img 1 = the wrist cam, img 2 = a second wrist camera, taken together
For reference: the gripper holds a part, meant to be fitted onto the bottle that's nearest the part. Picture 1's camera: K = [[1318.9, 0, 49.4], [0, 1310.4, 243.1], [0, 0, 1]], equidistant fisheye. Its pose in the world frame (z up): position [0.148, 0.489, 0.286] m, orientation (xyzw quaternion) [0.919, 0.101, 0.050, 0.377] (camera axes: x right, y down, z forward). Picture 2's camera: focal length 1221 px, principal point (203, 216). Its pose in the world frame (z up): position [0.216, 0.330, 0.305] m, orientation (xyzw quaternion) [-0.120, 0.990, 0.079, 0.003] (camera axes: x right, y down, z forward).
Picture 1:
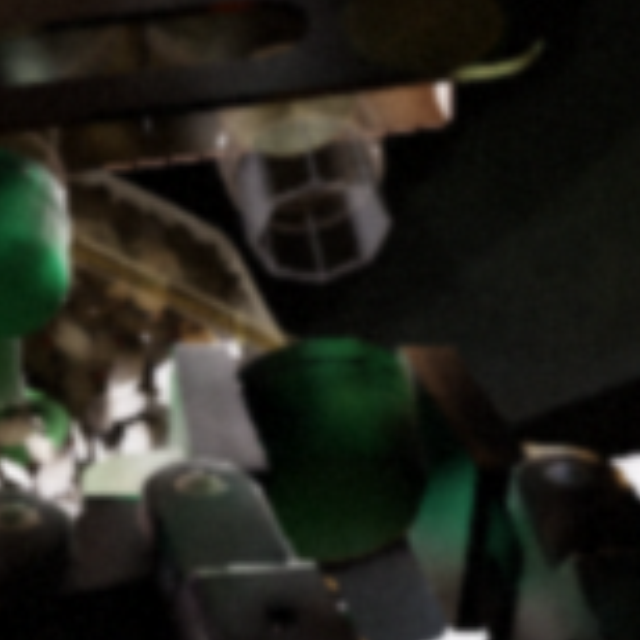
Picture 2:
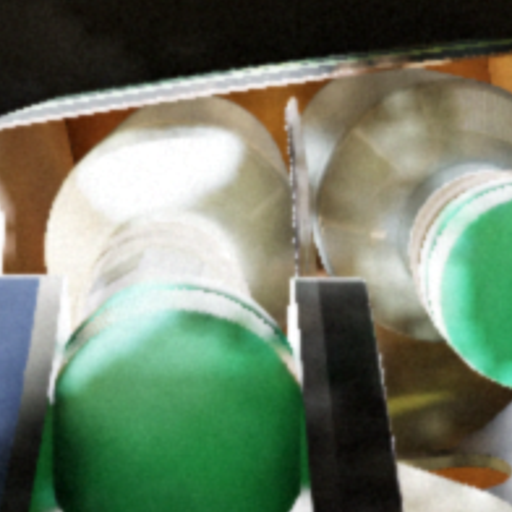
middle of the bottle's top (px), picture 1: (318, 232)
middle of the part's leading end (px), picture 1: (315, 399)
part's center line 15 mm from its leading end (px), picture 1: (329, 495)
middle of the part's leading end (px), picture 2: (179, 391)
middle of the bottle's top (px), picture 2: (154, 345)
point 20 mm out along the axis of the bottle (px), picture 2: (142, 391)
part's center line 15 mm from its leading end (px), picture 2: (176, 438)
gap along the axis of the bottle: 28.3 mm
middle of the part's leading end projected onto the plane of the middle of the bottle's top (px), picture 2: (189, 325)
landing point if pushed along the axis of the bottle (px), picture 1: (285, 246)
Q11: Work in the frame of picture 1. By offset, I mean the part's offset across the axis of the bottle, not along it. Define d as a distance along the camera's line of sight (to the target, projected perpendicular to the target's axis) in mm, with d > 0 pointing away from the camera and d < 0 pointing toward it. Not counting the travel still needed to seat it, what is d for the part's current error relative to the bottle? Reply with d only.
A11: 1.4
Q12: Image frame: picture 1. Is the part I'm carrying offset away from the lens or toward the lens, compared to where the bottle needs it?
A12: It's offset away from the lens.
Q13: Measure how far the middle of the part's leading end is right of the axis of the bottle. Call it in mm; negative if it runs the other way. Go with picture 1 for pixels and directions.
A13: -5.0
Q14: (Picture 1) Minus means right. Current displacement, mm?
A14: 5.0 mm
